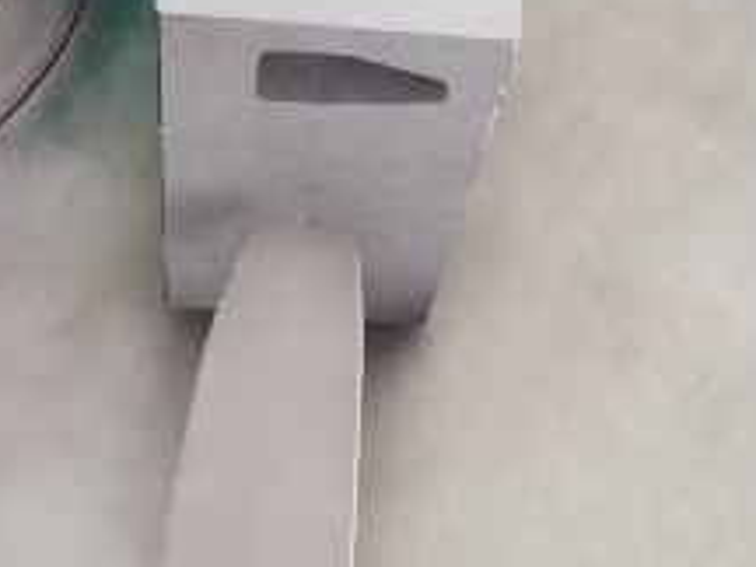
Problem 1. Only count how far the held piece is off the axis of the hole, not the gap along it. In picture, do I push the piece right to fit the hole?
Yes
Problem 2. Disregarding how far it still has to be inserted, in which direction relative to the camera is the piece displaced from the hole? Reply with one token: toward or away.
away
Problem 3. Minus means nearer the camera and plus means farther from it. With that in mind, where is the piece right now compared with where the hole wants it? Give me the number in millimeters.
+11.3 mm
